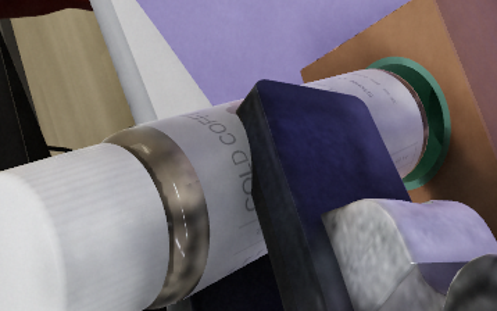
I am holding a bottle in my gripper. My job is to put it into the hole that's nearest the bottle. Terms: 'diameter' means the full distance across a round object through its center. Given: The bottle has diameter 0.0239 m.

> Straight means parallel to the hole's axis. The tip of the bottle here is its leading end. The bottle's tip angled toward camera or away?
away

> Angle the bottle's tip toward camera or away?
toward

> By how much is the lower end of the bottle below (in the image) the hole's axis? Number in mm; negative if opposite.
-0.4

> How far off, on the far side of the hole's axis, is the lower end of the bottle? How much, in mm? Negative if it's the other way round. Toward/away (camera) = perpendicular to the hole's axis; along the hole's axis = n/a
-3.3

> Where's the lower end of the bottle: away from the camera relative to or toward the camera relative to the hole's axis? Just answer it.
Toward

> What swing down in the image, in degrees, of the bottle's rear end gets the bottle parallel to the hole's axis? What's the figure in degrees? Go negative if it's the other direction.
-7

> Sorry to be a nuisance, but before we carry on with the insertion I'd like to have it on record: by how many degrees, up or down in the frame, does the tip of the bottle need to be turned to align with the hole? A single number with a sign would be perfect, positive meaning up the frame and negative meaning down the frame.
-7°
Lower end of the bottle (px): x=383, y=122
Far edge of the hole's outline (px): x=352, y=128
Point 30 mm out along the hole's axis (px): x=299, y=136
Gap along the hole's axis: 8.4 mm
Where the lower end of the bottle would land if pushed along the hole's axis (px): x=406, y=119
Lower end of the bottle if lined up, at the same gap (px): x=371, y=126
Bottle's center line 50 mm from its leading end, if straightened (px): x=178, y=152
